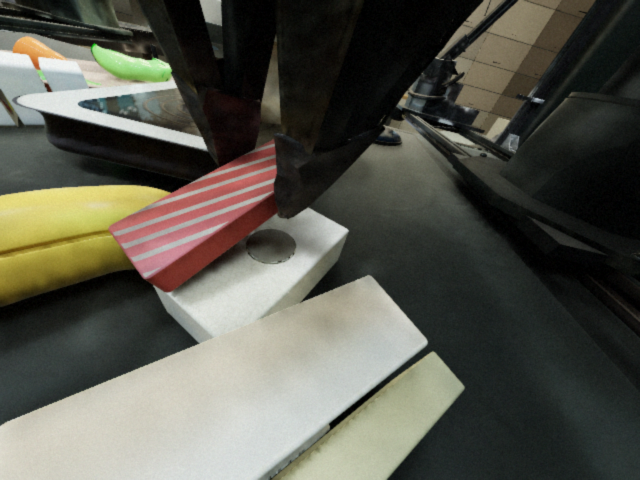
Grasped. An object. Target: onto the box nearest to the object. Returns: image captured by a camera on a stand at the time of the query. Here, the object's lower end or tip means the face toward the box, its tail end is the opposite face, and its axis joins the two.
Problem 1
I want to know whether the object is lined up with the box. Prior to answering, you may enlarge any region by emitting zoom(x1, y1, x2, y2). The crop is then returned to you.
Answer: zoom(30, 60, 360, 390)
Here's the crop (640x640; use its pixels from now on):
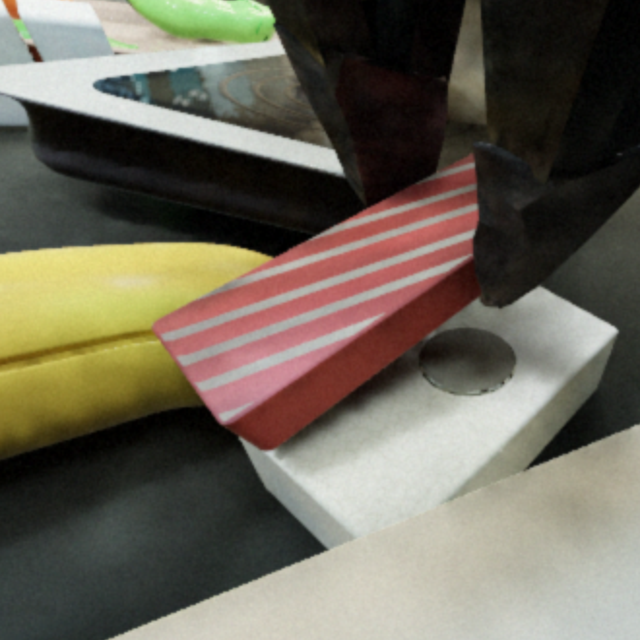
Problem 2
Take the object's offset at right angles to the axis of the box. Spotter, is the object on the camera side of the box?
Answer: No
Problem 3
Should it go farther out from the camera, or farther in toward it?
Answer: Farther in toward the camera, 10.3 mm.
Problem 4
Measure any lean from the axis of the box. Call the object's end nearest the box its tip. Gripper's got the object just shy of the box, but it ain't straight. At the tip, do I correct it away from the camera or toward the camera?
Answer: Toward
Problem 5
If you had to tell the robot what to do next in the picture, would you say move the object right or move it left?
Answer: I'd say move it right.
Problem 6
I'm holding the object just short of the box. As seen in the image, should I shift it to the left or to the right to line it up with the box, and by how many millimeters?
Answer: To the right, 8.1 mm
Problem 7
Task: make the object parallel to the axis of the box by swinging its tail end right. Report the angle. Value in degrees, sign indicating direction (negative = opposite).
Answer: 13
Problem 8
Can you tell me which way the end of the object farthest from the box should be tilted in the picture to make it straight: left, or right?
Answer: Right
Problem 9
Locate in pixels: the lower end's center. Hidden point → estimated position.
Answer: (428, 272)
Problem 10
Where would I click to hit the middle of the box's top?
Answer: (469, 357)
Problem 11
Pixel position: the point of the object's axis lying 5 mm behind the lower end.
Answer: (421, 251)
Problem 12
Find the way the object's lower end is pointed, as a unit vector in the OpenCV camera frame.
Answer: [0.00, 0.59, 0.81]
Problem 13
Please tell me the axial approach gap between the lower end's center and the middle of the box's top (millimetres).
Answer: 12.5 mm
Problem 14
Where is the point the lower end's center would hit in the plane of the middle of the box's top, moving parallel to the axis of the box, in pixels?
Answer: (429, 323)
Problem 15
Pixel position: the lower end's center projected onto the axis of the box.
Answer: (473, 306)
